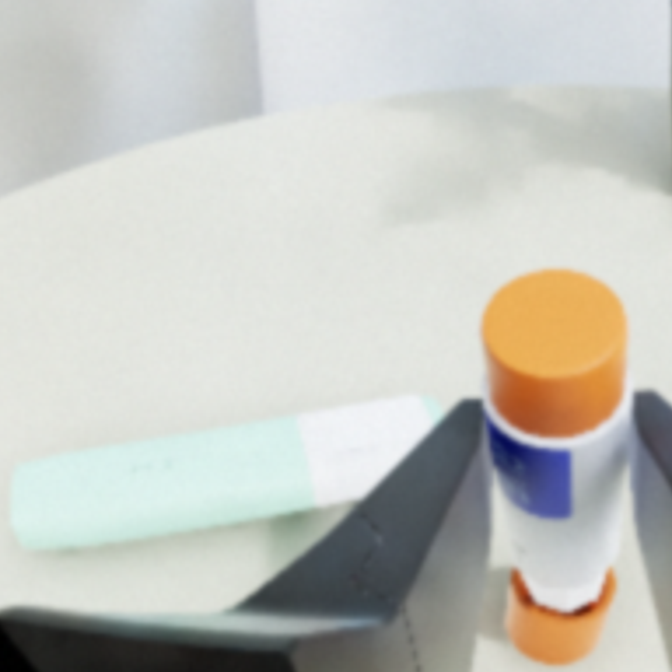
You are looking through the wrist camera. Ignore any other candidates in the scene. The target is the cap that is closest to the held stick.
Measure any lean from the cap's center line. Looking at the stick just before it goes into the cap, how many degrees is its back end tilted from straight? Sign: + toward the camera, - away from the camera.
+13°
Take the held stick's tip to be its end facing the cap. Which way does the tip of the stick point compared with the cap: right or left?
Right
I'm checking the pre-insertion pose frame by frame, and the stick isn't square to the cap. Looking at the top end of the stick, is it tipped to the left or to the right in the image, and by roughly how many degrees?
To the left, about 5°
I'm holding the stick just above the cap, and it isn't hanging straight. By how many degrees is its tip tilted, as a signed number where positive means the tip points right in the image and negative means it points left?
5°
